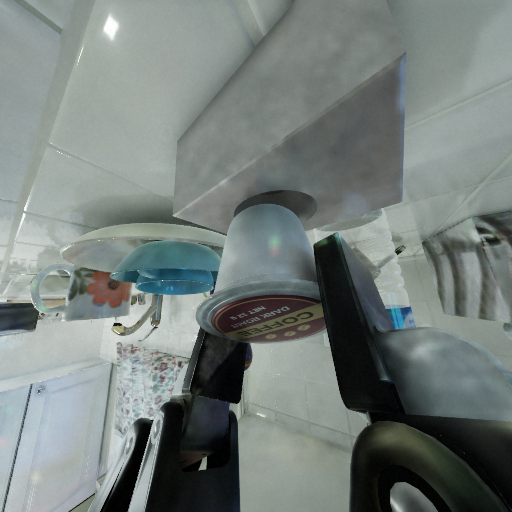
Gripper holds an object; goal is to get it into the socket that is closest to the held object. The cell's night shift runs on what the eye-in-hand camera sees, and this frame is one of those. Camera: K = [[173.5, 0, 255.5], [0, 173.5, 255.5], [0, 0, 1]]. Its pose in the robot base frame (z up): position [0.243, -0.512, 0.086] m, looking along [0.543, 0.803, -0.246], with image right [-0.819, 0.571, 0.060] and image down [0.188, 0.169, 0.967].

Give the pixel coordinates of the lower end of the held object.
(264, 234)
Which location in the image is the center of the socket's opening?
(274, 215)
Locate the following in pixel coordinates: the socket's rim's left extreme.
(234, 219)
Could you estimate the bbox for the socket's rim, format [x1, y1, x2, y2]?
[233, 190, 317, 231]
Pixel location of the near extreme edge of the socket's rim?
(274, 190)
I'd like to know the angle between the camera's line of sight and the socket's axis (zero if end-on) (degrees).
63.2
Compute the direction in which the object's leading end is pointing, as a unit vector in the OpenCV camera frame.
[-0.02, -0.75, 0.66]
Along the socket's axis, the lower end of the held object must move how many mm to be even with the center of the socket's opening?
8.7 mm
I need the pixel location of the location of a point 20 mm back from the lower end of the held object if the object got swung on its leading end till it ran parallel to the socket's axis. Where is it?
(267, 273)
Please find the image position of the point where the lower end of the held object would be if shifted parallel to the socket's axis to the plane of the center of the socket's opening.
(263, 219)
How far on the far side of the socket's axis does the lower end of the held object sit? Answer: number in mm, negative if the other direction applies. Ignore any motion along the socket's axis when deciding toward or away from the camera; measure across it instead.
3.0
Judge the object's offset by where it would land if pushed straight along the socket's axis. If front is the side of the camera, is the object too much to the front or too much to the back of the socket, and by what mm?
Too much to the back, 3.0 mm.
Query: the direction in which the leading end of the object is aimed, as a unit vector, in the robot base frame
[0.24, 0.40, -0.89]
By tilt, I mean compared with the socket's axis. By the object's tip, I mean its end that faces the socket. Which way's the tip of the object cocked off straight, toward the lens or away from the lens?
Away
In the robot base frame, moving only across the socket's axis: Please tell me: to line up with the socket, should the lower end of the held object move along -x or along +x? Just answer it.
-x
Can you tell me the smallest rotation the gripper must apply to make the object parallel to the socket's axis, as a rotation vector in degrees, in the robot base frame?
[-24, 14, 0]
